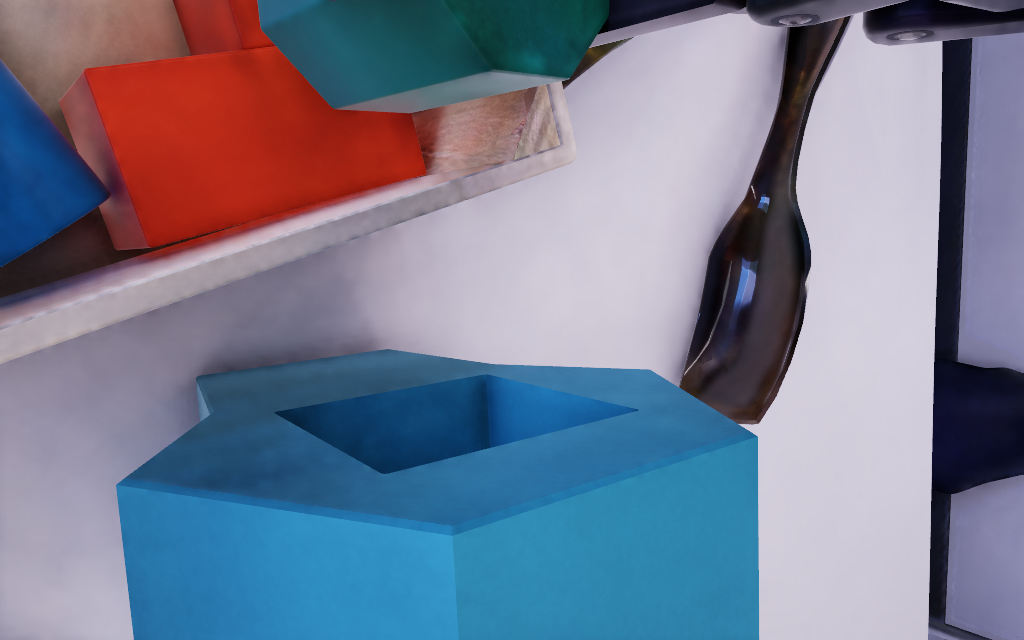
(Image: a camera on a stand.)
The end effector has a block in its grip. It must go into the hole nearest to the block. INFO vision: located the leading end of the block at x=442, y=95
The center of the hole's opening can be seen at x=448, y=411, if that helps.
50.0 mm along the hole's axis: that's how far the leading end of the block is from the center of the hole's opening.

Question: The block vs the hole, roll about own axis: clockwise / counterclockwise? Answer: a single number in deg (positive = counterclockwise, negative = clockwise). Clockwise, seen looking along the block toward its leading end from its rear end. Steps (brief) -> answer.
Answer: Across its leading end, its midline runs from x=393, y=91 to x=487, y=99
Matched to the hole, that would run from x=387, y=93 to x=493, y=97
So it's rolled about 10° counterclockwise
=> +10
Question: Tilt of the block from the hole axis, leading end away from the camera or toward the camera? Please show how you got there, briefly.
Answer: If it were straight, the block would be seen about 101° from end-on
It's seen about 98° from end-on
Its rear end leans 101 - 98 = 3° toward the camera, so its leading end points away from the camera
=> Away
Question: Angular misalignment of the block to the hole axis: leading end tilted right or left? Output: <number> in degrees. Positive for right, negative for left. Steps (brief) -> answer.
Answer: Leading end at x=442, y=95
10 mm back along its center line: x=438, y=28
If it were straight, that would be at x=439, y=29
The difference has a component of 1.1 px left
At about 6.5 px/mm, that's 1.1 / 6.5 = 0.2 mm
Its rear end leans asin(0.2 / 10) = 1° that way, so its leading end points right
=> +1
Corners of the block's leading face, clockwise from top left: x=323, y=109, x=483, y=69, x=578, y=80, x=415, y=114
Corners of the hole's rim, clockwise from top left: x=272, y=412, x=486, y=374, x=640, y=410, x=383, y=474
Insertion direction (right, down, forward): [0.05, 0.99, 0.11]
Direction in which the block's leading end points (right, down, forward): [0.06, 0.98, 0.17]
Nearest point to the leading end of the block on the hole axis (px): x=429, y=94
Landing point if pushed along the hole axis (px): x=460, y=408
